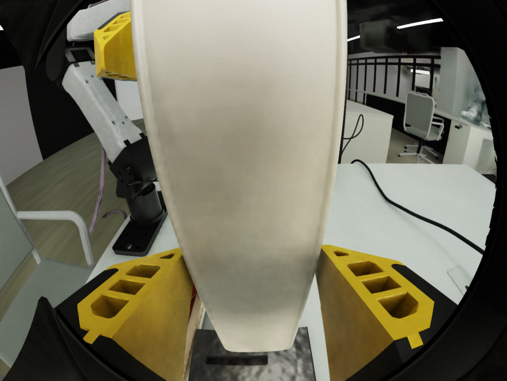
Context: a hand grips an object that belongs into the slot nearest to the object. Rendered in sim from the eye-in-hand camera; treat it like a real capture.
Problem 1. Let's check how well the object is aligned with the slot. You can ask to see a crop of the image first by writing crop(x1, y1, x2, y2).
crop(110, 101, 390, 381)
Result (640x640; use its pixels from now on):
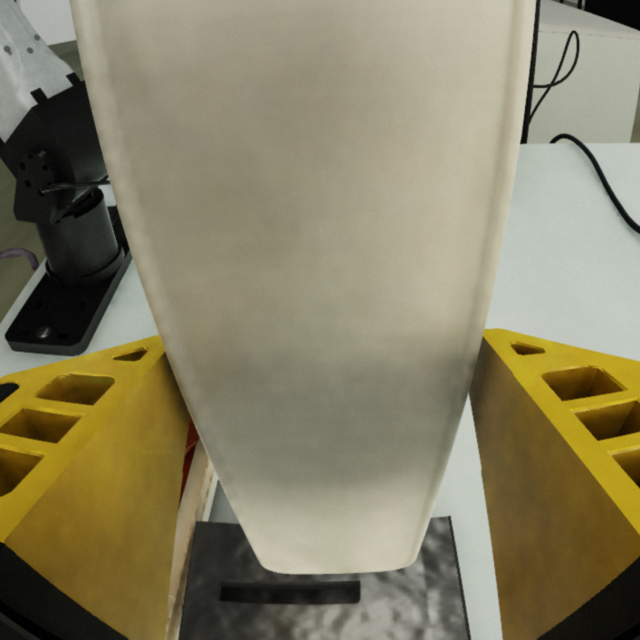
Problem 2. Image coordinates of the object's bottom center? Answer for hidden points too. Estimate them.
[338, 565]
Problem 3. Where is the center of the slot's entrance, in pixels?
[286, 592]
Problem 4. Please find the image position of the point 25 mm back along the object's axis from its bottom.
[336, 544]
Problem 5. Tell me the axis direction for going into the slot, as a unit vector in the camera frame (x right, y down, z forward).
[0.04, 0.87, 0.48]
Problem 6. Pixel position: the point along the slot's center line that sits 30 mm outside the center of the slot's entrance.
[277, 568]
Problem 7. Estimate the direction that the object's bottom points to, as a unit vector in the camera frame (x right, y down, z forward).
[0.04, 0.84, 0.54]
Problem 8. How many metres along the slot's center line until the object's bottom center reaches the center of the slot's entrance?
0.0166 m
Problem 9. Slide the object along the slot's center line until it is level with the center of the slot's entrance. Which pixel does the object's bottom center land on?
[339, 579]
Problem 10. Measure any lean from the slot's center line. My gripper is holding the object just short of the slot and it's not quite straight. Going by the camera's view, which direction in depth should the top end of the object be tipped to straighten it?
Away from the camera
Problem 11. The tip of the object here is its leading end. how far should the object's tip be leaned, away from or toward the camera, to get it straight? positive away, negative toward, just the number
-3.3°
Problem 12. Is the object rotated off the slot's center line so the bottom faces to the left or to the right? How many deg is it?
0.8° right
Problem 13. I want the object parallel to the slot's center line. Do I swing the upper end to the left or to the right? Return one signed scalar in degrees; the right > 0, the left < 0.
0.8
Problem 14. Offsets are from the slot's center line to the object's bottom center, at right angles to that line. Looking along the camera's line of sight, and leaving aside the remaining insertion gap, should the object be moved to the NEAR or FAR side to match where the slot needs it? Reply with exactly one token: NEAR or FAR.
NEAR
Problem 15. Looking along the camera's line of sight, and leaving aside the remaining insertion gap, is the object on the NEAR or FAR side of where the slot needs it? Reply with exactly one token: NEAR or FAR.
FAR
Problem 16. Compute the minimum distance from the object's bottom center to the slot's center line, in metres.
0.0212
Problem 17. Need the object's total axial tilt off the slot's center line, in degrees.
3.4
